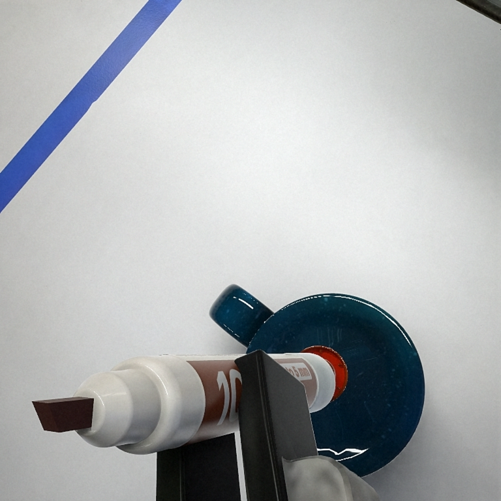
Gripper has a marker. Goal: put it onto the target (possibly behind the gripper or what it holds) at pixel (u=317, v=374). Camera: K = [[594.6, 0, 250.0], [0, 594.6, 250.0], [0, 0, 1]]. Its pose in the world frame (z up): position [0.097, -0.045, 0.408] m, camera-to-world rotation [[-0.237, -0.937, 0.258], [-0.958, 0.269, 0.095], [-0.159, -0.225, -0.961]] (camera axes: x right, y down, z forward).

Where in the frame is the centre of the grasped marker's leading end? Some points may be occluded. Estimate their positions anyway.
[308, 382]
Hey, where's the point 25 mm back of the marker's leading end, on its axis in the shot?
[277, 386]
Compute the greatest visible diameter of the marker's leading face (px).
59 px
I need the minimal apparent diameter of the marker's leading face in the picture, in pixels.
54 px
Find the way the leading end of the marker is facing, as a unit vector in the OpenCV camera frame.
[0.42, 0.15, 0.89]
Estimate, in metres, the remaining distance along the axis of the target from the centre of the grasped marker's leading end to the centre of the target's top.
Unclear from nearly end-on: about 0.0000 to 0.0070 m. A look from the side would help.
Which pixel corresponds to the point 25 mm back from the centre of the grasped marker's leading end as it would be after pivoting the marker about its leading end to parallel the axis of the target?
[301, 381]
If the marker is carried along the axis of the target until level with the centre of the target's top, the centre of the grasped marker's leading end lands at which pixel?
[308, 382]
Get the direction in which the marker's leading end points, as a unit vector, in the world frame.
[-0.01, -0.28, -0.96]
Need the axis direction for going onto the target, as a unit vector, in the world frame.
[0.00, 0.00, -1.00]
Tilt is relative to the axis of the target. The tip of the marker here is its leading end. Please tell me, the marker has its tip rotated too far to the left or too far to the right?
Too far to the right.
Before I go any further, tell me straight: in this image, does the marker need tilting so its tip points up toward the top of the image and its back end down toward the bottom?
No
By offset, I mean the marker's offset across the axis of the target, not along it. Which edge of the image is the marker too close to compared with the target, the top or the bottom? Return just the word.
bottom
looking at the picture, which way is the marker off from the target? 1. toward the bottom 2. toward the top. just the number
1
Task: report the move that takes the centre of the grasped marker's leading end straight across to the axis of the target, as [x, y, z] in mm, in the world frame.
[1.8, -3.5, 0.0]
